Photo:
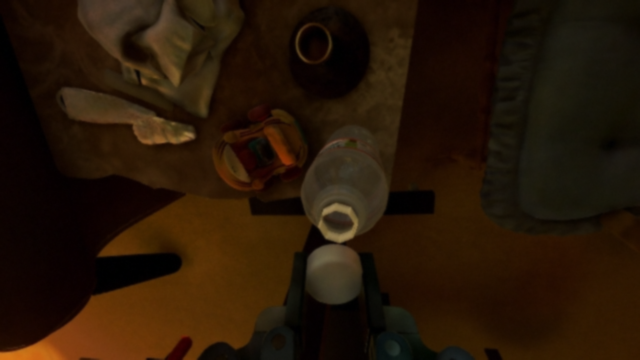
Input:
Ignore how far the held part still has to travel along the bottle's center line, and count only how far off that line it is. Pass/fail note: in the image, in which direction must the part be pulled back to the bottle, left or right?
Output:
Left
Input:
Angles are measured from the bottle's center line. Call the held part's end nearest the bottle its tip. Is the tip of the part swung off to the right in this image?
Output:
No.
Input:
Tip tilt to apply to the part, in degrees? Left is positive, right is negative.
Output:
-8°
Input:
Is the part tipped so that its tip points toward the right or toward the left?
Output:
Its tip points toward the left.
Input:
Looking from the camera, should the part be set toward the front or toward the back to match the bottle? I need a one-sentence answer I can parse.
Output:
It should be set toward the front.
